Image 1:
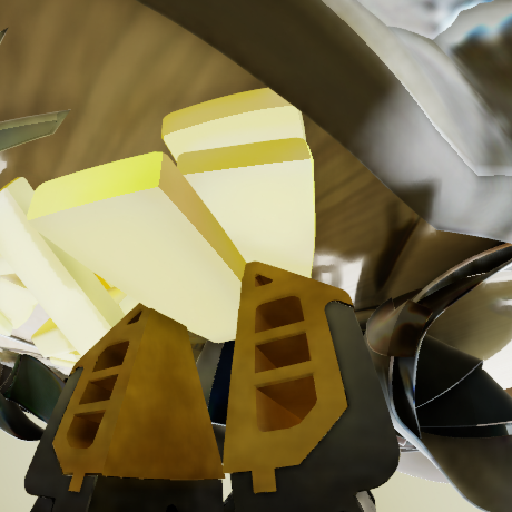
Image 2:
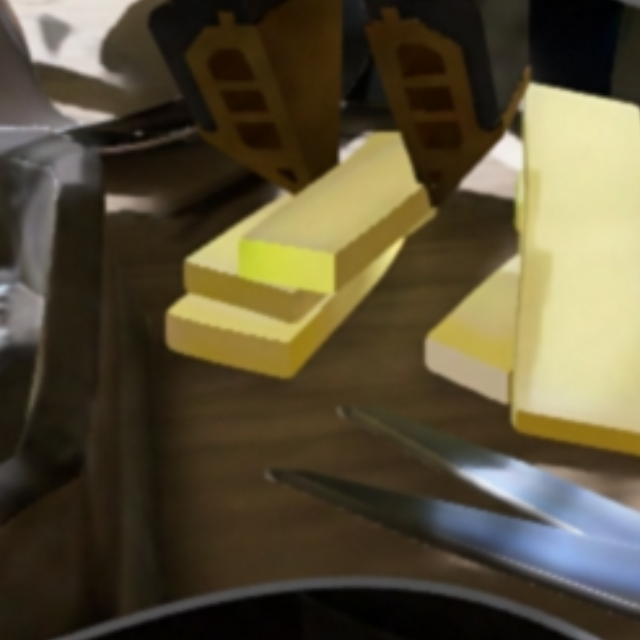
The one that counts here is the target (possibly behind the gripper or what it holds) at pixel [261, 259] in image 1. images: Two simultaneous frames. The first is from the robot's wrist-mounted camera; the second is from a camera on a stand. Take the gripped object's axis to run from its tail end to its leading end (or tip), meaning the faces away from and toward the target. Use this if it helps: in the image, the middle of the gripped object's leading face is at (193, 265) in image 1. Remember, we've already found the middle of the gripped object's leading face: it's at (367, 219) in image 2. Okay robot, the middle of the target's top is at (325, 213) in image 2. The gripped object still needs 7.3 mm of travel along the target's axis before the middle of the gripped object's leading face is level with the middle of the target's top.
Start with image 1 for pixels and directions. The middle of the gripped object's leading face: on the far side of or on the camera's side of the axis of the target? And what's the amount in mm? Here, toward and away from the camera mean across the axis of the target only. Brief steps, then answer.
Image 1: leading end at (193, 265), target at (261, 259)
Image 2: leading end at (367, 219), target at (325, 213)
Let g be the gap along the axis, d the offset away from image 1's camera, and s the offset to the right in image 1
s ≈ -20.3 mm
In image 1 it looks 1.6 mm out along the axis: 0.85 g + 0.53 d + 0.06 s = 1.6
In image 2 it looks 10.3 mm across the axis (right is positive): 0.69 d - 0.72 s = 10.3
Solving: g = 7.2 mm, d = -6.3 mm
So: 6.3 mm to the camera's side

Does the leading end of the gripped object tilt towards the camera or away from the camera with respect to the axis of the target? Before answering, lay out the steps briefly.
If it were straight, the gripped object would be seen about 59° from end-on
It's seen about 60° from end-on
Its tail end leans 60 - 59 = 1° away from the camera, so its leading end points towards the camera
So: Towards

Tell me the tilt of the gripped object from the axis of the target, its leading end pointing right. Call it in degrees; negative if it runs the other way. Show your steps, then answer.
Leading end at (193, 265)
10 mm back along its center line: (196, 297)
If it were straight, that would be at (190, 296)
The difference has a component of 6.2 px right
At about 3.62 px/mm, that's 6.2 / 3.62 = 1.7 mm
Its tail end leans asin(1.7 / 10) = 10° that way, so its leading end points left
So: -10
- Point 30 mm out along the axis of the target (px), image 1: (261, 351)
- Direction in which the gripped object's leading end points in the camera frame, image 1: [-0.13, -0.91, 0.40]
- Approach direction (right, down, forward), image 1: [0.04, -0.90, 0.43]
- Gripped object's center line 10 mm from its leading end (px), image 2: (364, 180)
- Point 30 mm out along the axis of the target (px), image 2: (329, 106)
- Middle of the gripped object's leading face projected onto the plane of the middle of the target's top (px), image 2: (366, 246)
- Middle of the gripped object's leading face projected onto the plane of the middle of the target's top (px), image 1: (195, 244)

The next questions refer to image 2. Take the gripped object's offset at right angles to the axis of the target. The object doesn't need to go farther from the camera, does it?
Yes, it does.

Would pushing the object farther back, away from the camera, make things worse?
No
